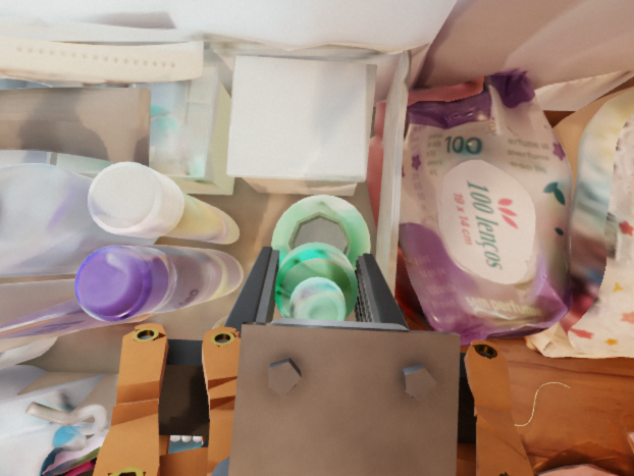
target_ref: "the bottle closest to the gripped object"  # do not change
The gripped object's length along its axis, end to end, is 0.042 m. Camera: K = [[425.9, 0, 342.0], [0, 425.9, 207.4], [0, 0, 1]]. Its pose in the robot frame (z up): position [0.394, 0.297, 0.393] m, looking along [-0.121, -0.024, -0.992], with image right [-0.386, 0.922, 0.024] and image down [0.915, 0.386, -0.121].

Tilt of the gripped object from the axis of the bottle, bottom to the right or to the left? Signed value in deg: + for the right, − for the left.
-3
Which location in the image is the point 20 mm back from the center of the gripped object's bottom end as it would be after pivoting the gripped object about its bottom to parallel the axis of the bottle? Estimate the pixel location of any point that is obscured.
(313, 282)
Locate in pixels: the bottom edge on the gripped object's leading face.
(315, 317)
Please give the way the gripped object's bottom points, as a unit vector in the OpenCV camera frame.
[-0.08, -0.10, 0.99]
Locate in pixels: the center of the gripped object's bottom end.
(315, 280)
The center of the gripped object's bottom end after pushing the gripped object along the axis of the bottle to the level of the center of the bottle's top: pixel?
(316, 279)
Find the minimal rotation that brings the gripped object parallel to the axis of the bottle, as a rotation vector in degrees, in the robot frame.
[8, -10, 0]
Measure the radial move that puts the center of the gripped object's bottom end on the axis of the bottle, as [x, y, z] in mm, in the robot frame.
[-15.8, -5.1, 0.0]
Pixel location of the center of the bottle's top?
(319, 242)
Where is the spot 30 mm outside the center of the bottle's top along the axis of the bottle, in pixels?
(317, 239)
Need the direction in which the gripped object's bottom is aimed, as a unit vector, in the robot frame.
[-0.18, -0.14, -0.97]
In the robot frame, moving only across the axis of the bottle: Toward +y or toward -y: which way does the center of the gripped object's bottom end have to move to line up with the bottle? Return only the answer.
-y
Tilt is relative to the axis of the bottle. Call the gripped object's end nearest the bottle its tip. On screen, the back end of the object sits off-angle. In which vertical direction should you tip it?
Up
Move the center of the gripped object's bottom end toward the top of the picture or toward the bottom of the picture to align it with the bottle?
up
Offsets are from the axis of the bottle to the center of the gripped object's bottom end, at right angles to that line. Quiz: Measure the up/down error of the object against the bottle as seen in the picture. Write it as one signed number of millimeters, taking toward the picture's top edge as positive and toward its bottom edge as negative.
-16.6 mm
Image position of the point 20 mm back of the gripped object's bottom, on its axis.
(316, 294)
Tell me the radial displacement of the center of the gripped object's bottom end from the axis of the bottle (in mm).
16.6
